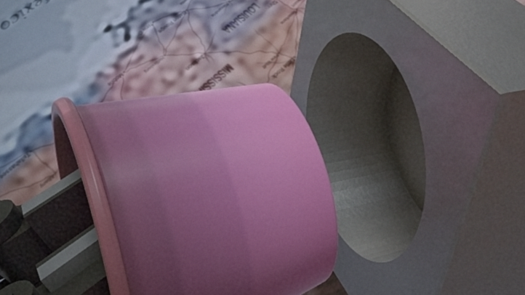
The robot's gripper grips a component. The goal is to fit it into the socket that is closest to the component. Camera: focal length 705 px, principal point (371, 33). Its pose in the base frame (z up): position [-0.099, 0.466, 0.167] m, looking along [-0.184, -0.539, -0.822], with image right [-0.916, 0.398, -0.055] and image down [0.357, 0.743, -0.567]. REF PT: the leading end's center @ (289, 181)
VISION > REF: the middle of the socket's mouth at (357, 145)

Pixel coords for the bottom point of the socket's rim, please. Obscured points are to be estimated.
(379, 262)

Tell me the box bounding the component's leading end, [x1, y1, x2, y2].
[249, 82, 338, 283]

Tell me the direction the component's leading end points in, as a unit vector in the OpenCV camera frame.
[0.85, -0.19, 0.49]

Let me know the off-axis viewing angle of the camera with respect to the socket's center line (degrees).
60°

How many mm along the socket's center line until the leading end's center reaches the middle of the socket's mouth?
21.8 mm

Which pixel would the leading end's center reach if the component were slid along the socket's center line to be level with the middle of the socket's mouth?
(357, 168)

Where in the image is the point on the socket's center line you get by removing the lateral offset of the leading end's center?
(289, 158)

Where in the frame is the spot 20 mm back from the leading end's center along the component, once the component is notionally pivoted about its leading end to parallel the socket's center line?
(219, 195)

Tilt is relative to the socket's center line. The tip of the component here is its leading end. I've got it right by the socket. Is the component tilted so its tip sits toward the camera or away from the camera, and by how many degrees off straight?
Tip toward the camera, 4°

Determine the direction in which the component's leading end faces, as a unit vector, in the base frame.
[-0.94, -0.07, -0.34]

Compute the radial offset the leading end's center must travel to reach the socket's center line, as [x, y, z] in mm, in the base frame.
[-2.2, -4.3, 4.6]

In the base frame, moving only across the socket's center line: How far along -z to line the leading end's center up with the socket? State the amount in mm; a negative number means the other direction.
-4.6

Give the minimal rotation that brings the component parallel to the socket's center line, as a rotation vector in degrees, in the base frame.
[2, -6, -3]

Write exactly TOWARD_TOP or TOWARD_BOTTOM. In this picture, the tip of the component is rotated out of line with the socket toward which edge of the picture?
TOWARD_TOP

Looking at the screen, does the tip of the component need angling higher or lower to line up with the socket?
Lower

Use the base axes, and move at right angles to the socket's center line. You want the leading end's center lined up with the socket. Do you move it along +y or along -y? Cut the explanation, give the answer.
-y
